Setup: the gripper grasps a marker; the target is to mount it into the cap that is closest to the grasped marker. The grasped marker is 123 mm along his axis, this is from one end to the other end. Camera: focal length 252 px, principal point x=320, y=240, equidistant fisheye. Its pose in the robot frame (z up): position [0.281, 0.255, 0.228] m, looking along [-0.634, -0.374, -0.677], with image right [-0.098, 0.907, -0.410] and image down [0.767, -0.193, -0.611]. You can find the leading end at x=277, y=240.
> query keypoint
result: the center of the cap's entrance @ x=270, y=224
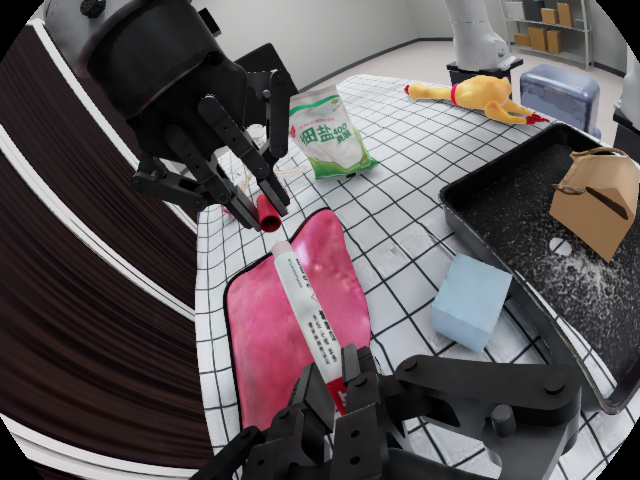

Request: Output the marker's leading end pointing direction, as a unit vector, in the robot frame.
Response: [-0.87, -0.42, 0.27]
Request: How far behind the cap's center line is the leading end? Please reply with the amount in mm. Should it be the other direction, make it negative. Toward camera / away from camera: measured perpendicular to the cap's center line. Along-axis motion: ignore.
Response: -4.0
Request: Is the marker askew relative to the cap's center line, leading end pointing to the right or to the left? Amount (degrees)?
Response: 5° left
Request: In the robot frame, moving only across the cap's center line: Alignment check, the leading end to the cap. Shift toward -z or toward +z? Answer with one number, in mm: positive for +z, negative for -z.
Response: -3.2
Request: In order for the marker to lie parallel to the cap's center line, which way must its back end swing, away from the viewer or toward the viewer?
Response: toward
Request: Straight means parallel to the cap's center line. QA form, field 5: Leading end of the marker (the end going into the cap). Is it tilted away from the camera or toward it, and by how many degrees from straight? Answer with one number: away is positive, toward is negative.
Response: -14°
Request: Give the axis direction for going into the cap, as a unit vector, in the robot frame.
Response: [-0.90, -0.43, 0.00]
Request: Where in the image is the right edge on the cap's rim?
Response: x=279, y=221
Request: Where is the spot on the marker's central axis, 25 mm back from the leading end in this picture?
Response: x=290, y=271
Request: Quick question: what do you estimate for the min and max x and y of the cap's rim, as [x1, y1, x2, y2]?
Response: [261, 216, 279, 231]
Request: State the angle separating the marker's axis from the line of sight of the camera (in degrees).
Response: 54
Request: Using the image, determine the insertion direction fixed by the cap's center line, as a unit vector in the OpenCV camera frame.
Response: [-0.31, -0.61, 0.73]
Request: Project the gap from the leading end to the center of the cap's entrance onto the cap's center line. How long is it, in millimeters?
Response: 25.1 mm
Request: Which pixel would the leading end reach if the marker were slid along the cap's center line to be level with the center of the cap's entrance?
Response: x=271, y=219
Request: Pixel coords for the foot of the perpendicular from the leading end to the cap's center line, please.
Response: x=276, y=245
